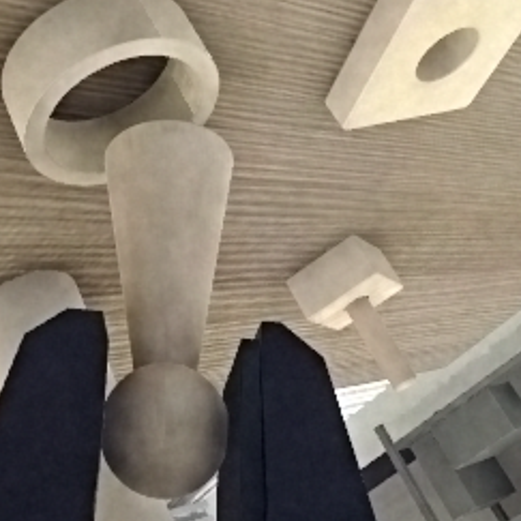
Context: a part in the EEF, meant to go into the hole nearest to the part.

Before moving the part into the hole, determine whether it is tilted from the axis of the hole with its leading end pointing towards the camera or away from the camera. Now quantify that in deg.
Away, 9 degrees

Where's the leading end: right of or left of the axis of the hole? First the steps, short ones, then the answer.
Leading end at (168,160), hole at (125,119)
Gap along the axis ≈ 13.0 mm
Pushed straight in, it lands at (143,112)
Its miss has a component of 18.7 px right
Scale that way ≈ 5.08 px/mm
Offset = 18.7 / 5.08 = 3.7 mm
Final answer: Right
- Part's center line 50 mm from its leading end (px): (164,416)
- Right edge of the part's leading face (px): (231,149)
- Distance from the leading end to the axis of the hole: 3.7 mm
